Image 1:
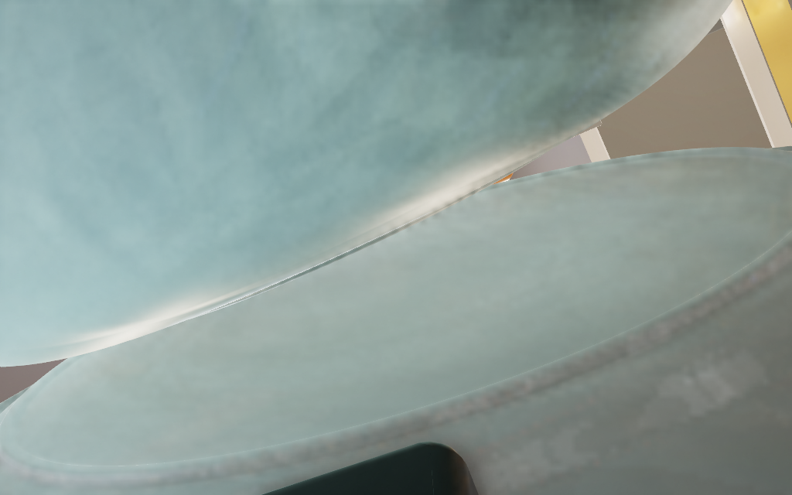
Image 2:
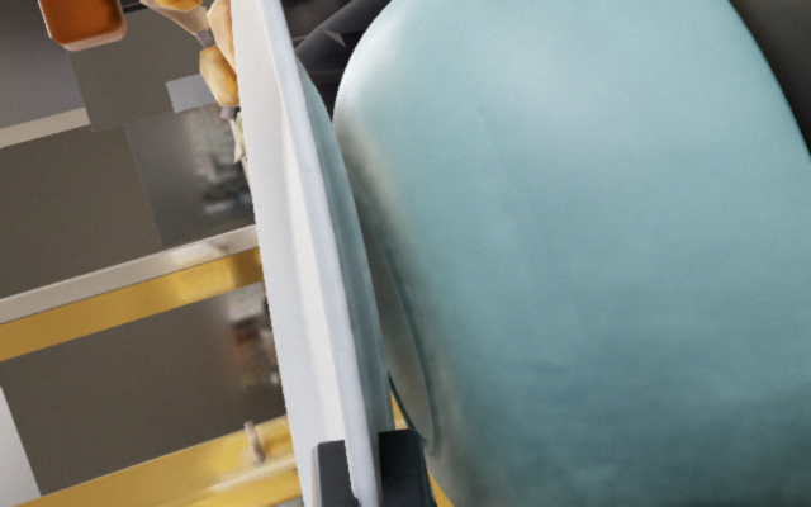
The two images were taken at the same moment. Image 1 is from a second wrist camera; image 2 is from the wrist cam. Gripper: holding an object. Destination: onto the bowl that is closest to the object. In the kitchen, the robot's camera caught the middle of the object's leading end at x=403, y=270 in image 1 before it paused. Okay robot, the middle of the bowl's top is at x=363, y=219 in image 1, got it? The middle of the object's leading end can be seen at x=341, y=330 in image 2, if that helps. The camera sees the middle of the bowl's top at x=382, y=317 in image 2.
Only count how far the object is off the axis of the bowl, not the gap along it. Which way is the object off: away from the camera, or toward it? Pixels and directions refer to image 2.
away
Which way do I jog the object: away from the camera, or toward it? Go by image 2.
toward
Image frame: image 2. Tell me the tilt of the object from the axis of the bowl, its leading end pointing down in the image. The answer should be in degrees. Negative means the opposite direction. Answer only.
8
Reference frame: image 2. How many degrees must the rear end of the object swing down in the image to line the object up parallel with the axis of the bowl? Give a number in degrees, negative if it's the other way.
8
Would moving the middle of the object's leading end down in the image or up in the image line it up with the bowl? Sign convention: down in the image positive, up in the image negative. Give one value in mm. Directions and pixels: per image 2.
0.0
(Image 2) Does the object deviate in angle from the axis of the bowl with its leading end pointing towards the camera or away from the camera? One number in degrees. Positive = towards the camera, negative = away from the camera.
-1
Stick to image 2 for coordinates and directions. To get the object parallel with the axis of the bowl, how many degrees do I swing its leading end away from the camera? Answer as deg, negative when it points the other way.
-1
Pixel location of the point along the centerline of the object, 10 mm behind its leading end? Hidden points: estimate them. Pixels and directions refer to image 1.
x=421, y=328
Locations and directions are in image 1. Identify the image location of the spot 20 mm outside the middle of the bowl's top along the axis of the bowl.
x=417, y=334
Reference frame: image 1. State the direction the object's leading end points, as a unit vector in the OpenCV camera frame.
[-0.30, -0.94, -0.18]
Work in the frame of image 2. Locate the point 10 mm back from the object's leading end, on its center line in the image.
x=303, y=337
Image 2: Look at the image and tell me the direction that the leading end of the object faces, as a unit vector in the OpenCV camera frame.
[0.97, -0.16, 0.20]
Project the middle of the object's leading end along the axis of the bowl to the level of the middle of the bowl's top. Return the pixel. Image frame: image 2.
x=380, y=318
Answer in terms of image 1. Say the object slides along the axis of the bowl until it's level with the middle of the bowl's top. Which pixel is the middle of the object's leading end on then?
x=375, y=211
